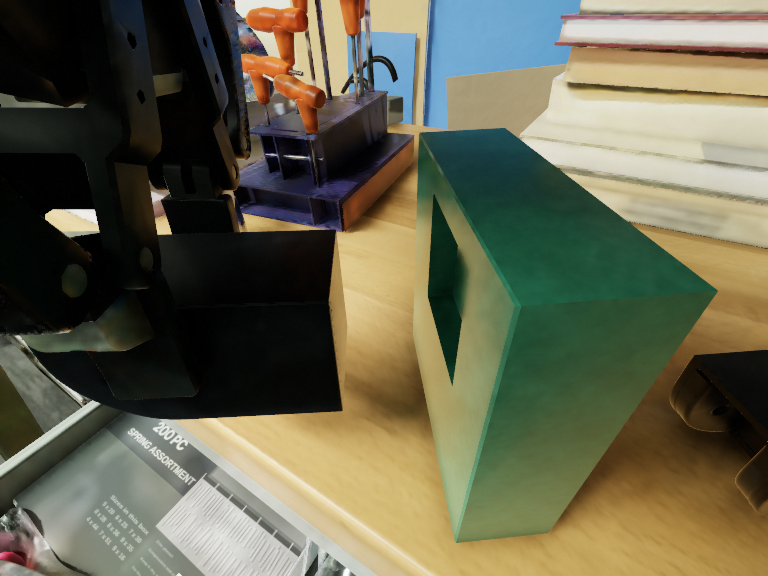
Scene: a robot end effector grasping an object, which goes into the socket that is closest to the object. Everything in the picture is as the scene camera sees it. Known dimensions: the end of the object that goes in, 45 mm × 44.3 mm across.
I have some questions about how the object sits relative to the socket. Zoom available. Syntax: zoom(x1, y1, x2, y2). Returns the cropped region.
zoom(160, 150, 560, 550)
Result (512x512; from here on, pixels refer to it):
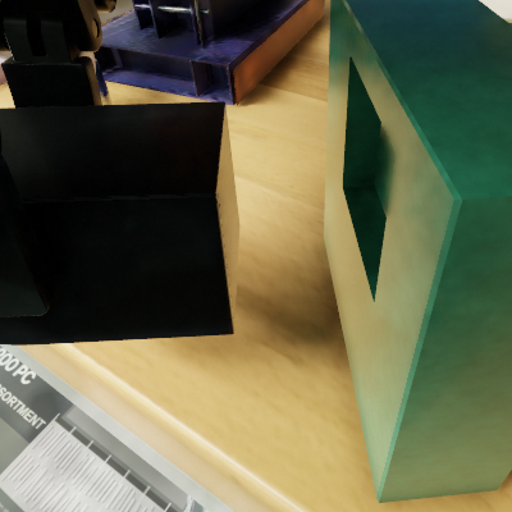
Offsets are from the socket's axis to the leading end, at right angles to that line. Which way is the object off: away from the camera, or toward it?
away
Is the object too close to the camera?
No.
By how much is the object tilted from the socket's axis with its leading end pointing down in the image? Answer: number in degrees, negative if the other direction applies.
+1
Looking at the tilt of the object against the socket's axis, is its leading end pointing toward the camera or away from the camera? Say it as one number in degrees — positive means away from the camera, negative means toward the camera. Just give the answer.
-1
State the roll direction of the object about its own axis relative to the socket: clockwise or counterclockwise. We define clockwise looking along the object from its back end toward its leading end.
Counterclockwise
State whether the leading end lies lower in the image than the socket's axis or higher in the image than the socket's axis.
Lower
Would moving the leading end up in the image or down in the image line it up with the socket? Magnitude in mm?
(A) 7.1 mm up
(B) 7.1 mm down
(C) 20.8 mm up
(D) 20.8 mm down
A
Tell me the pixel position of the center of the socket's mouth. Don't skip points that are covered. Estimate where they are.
[361, 175]
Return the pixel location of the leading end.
[231, 212]
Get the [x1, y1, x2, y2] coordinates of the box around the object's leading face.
[215, 100, 240, 335]
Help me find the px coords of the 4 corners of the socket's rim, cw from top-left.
[350, 54], [396, 153], [374, 303], [342, 188]
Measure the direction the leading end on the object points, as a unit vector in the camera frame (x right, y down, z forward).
[1.00, -0.06, 0.03]
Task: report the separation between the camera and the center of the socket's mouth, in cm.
11.9 cm
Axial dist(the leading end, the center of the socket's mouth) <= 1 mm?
No
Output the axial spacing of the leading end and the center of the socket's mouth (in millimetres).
34.4 mm
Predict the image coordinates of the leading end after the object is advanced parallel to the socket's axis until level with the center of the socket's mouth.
[359, 202]
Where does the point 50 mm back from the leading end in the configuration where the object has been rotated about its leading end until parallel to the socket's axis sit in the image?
[39, 227]
